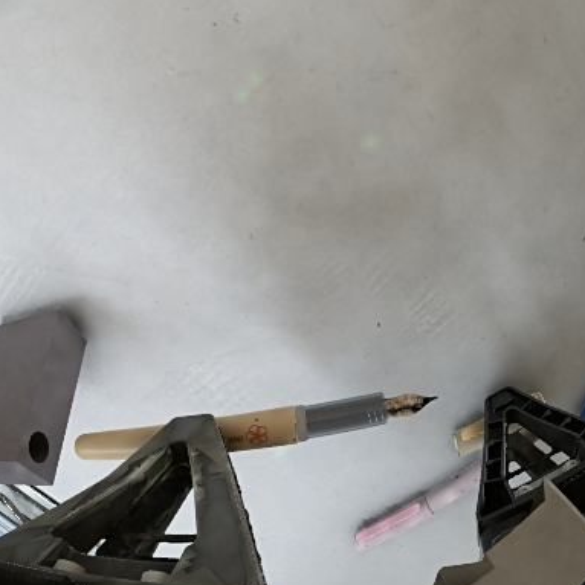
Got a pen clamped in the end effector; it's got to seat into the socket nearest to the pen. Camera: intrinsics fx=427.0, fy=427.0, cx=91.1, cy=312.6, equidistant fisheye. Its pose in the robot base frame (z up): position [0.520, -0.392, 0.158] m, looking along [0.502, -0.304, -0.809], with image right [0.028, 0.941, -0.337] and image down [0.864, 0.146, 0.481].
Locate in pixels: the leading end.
[77, 447]
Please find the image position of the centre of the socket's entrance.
[39, 447]
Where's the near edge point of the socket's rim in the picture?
[28, 447]
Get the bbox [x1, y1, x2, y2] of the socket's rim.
[28, 431, 48, 463]
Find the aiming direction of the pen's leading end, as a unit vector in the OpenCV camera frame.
[-0.85, 0.21, 0.48]
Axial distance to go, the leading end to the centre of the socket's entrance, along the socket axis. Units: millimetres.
12 mm
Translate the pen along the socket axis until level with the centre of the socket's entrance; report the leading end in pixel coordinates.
[52, 448]
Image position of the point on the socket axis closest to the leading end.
[64, 446]
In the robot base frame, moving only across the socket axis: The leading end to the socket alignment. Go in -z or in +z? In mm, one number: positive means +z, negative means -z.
6
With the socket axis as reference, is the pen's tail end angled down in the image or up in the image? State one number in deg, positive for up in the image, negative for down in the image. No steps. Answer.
0.2
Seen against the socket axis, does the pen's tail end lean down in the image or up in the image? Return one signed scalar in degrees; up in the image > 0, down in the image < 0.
0.2
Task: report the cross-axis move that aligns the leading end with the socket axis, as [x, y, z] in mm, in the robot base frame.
[-6.0, -2.6, 6.0]
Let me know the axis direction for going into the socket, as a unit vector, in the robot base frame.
[0.39, -0.92, 0.00]
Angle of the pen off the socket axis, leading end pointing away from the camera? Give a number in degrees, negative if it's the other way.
0.5
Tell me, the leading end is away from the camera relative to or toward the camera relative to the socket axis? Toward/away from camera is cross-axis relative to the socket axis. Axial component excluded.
away
